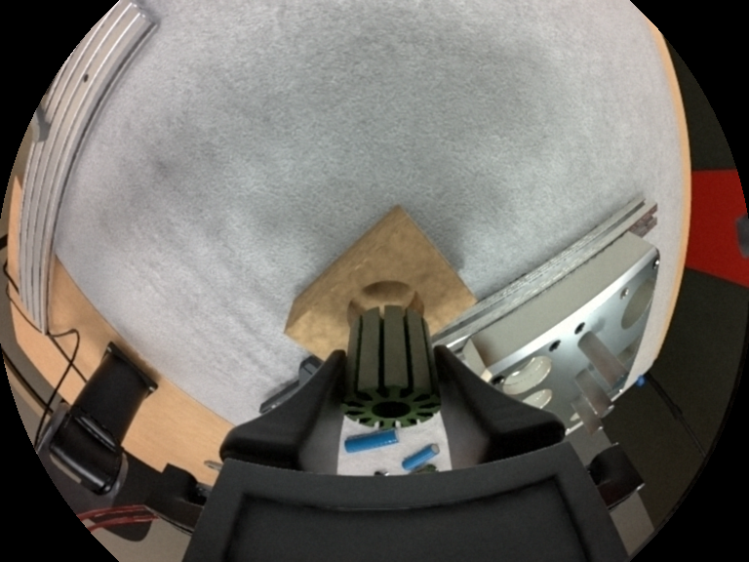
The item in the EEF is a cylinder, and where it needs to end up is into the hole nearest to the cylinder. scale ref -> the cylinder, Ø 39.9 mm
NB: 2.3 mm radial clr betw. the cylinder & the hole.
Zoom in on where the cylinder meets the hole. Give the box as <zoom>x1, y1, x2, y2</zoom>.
<zoom>250, 250, 510, 510</zoom>
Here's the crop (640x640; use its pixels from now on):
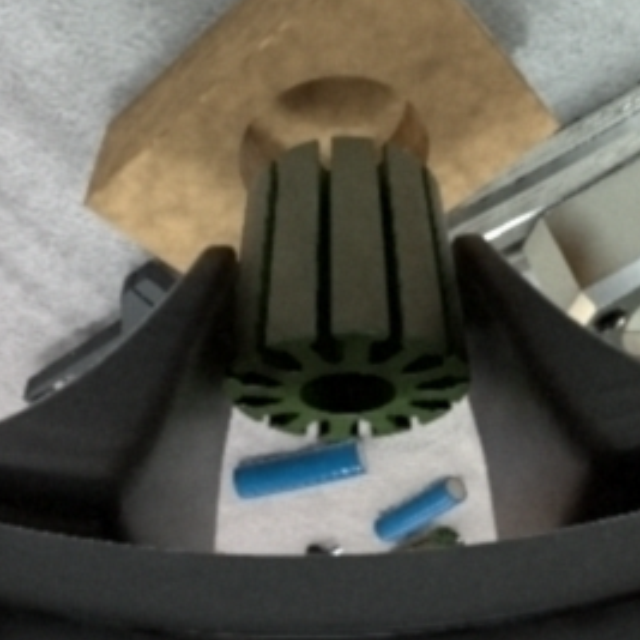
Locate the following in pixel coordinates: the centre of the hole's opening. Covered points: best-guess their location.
(335, 160)
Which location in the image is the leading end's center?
(344, 208)
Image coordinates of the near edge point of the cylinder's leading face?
(328, 135)
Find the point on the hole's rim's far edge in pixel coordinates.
(349, 228)
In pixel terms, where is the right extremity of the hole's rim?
(429, 140)
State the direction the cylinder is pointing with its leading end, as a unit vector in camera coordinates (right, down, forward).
[0.02, -0.57, 0.82]
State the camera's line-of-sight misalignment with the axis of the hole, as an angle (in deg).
37°
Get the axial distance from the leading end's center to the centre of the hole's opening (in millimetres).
19.1 mm
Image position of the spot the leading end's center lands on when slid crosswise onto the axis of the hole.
(346, 214)
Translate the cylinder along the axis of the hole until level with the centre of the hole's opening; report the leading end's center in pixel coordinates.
(333, 154)
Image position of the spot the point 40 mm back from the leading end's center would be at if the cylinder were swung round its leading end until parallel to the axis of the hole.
(375, 368)
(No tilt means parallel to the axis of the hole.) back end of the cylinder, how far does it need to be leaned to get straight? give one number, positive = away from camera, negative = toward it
-5°
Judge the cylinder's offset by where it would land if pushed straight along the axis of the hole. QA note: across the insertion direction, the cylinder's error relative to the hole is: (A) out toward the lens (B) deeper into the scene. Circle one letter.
A
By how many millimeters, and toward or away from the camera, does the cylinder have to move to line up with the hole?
1.9 mm away from the camera.
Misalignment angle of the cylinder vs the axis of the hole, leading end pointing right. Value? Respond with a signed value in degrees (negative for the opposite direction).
7
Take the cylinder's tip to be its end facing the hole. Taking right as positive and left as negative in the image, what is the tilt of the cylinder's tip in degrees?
7°
